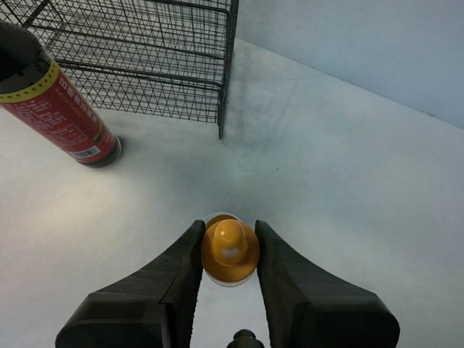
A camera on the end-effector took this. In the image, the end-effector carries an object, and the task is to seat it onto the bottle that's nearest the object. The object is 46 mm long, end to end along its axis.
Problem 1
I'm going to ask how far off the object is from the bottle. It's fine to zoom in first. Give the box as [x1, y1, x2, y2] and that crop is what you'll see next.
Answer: [150, 178, 320, 348]
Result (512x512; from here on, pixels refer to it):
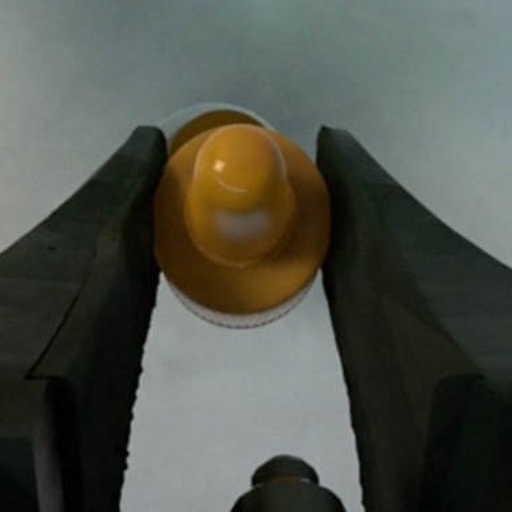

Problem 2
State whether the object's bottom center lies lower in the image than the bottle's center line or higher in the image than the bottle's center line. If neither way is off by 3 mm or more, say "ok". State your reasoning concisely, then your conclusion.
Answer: Bottom at (240, 235), bottle at (224, 167)
Gap along the axis ≈ 13.3 mm
Pushed straight on, it lands at (235, 235)
Its miss has a component of 68.2 px down in the image
Scale that way ≈ 4.98 px/mm
Offset = 68.2 / 4.98 = 13.7 mm
So: Lower

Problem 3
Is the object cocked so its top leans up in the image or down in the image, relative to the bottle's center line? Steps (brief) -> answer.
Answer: Bottom at (240, 235)
30 mm back along its center line: (240, 192)
If it were straight, that would be at (256, 234)
The difference has a component of 42.4 px up in the image
At about 7.39 px/mm, that's 42.4 / 7.39 = 5.7 mm
Its top leans asin(5.7 / 30) = 11° that way, so its bottom points down in the image
So: Up

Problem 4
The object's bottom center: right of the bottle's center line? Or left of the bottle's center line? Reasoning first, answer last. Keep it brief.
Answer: Bottom at (240, 235), bottle at (224, 167)
Gap along the axis ≈ 13.3 mm
Pushed straight on, it lands at (235, 235)
Its miss has a component of 12.1 px right
Scale that way ≈ 4.7 px/mm
Offset = 12.1 / 4.7 = 2.6 mm
So: Right

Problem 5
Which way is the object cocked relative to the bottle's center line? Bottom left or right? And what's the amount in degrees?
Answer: Right, 4 degrees

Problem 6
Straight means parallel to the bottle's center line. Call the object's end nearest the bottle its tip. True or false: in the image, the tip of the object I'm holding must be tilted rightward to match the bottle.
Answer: False
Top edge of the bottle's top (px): (225, 108)
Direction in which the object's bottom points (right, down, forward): [-0.01, 0.55, 0.83]
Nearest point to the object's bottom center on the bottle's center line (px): (227, 160)
